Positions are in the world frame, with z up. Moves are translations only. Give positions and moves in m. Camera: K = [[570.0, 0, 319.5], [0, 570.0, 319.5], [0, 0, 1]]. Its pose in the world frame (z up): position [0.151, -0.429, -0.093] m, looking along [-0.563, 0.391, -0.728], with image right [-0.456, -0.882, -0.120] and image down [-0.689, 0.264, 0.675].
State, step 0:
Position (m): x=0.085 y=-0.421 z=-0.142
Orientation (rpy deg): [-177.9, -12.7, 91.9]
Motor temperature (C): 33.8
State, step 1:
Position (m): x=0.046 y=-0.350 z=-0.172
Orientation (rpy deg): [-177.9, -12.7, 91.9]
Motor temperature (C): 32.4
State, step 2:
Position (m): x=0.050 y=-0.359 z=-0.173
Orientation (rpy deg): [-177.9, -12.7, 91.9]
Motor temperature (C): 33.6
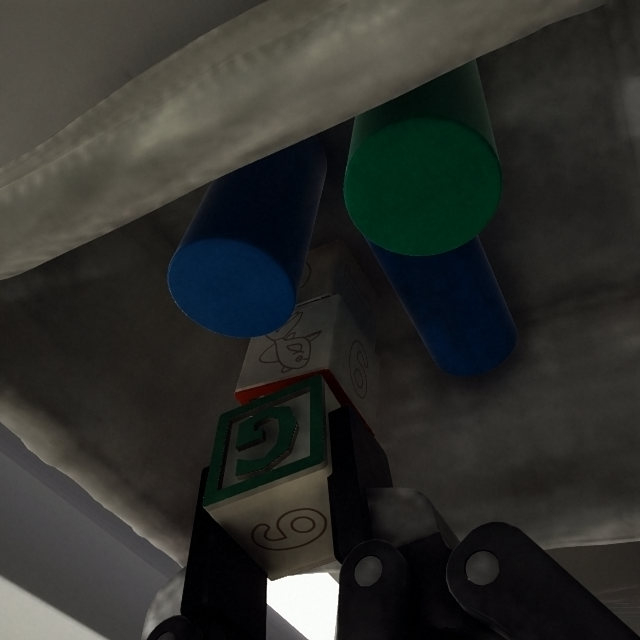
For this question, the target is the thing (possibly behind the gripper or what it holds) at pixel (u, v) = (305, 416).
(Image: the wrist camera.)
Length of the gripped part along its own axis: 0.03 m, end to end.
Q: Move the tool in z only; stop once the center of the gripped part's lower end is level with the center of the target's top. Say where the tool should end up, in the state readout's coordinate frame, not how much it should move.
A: x=0.050 y=-0.359 z=-0.180
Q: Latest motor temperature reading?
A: 33.6 C
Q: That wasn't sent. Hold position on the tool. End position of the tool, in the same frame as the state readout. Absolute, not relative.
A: x=0.050 y=-0.359 z=-0.173
